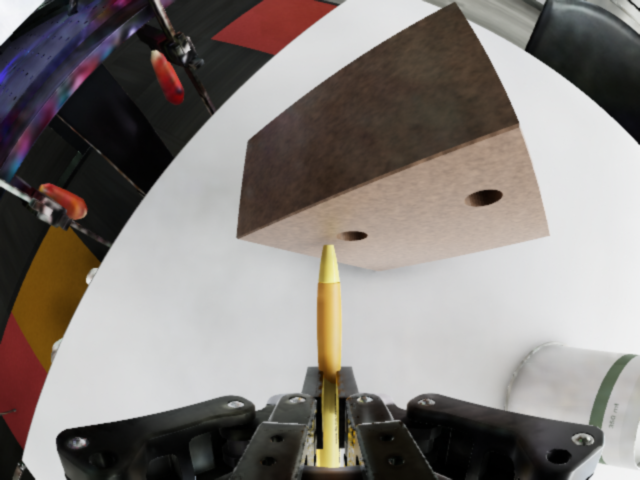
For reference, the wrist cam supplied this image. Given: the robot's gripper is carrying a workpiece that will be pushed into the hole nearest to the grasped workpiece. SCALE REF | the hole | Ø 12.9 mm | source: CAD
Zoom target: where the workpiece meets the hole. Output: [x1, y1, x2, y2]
[260, 220, 410, 370]
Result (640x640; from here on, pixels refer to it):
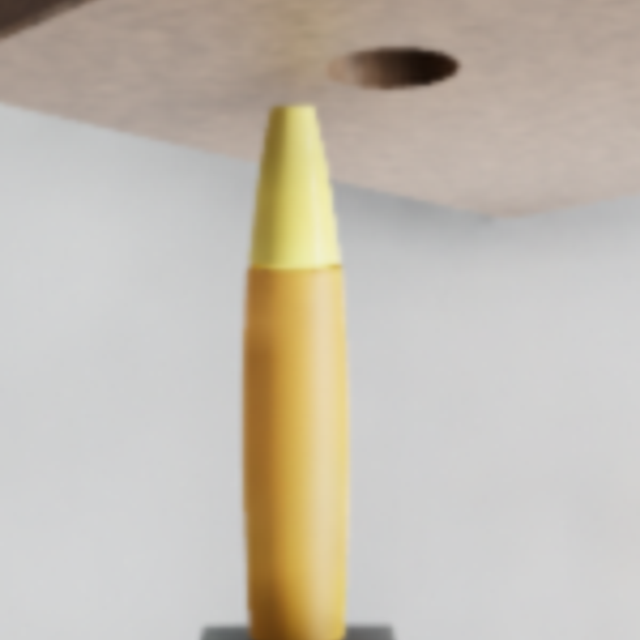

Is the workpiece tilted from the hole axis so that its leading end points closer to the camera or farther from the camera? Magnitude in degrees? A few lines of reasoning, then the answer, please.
If it were straight, the workpiece would be seen about 74° from end-on
It's seen about 88° from end-on
Its tail end leans 88 - 74 = 14° farther from the camera, so its leading end points closer to the camera
Answer: 14° closer

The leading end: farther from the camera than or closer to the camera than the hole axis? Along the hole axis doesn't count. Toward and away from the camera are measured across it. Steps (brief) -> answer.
Leading end at x=292, y=106, hole at x=391, y=69
Gap along the axis ≈ 2.3 mm
Pushed straight in, it lands at x=292, y=83
Its miss has a component of 11.8 px farther from the camera
Scale that way ≈ 3.09 px/mm
Offset = 11.8 / 3.09 = 3.8 mm
Answer: Farther
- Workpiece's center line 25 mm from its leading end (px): x=294, y=360
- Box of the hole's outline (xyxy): [324, 47, 459, 89]
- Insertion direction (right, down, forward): [0.00, -0.96, 0.29]
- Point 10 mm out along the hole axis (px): x=394, y=172
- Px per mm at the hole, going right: 10.5
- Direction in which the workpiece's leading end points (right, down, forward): [-0.01, -1.00, 0.05]
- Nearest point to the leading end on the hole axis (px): x=392, y=92
